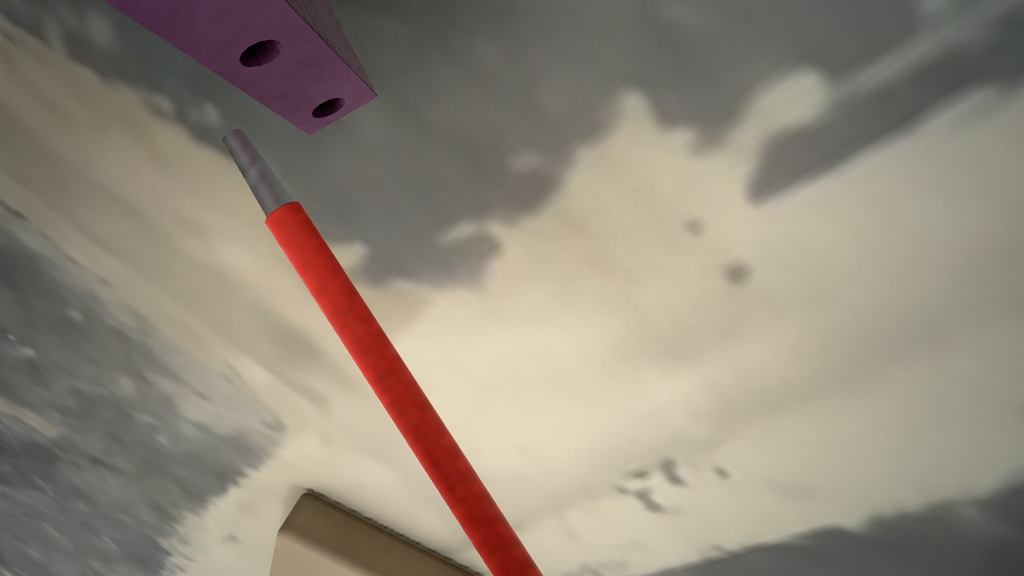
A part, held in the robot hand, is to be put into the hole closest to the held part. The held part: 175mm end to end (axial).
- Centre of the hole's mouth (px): (261, 53)
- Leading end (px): (232, 135)
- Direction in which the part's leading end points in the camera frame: [-0.56, -0.83, 0.09]
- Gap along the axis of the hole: 12.1 mm
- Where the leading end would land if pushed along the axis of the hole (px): (197, 66)
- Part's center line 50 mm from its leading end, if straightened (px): (383, 434)

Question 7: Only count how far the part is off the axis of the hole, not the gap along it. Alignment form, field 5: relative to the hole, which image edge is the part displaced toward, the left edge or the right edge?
Left edge

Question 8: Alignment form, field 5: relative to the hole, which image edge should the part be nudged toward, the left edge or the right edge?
Right edge

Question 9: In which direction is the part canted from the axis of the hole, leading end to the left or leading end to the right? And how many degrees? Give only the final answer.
Left, 6°

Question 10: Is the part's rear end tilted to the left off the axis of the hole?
No

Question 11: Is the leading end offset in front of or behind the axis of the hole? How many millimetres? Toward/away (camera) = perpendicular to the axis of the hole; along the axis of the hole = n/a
In front, 3.9 mm

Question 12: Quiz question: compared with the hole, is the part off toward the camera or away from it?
Toward it
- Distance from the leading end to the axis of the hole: 10.3 mm
